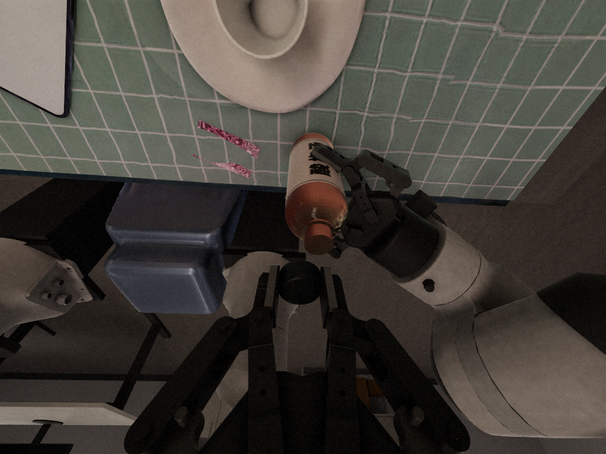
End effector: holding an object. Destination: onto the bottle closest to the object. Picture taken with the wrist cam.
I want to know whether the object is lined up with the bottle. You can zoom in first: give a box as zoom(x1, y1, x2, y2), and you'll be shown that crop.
zoom(240, 200, 370, 330)
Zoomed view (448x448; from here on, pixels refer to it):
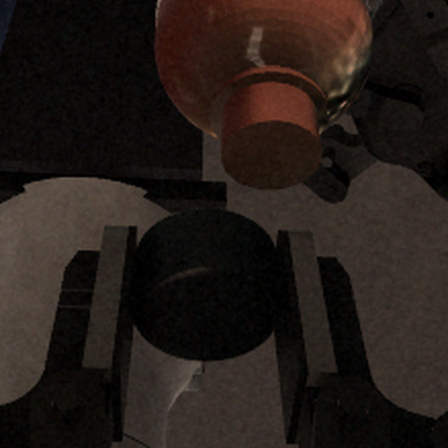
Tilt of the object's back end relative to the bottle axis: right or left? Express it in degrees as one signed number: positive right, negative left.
0
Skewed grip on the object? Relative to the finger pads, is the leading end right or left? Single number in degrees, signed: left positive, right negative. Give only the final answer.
-1
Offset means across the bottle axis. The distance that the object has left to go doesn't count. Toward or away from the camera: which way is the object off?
Toward the camera
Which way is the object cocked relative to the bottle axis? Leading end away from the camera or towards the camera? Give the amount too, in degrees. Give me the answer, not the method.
7° away
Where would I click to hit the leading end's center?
[206, 258]
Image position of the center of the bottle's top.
[271, 156]
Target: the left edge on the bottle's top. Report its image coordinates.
[221, 158]
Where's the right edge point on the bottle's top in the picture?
[322, 155]
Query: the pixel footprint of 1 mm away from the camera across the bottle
2.8
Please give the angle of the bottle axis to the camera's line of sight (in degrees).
47
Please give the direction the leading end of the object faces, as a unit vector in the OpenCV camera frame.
[-0.01, -0.58, 0.82]
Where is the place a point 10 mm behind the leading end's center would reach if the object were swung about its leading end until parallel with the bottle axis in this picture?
[206, 297]
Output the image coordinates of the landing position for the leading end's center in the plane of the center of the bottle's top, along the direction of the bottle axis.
[207, 154]
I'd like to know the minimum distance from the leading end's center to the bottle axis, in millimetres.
16
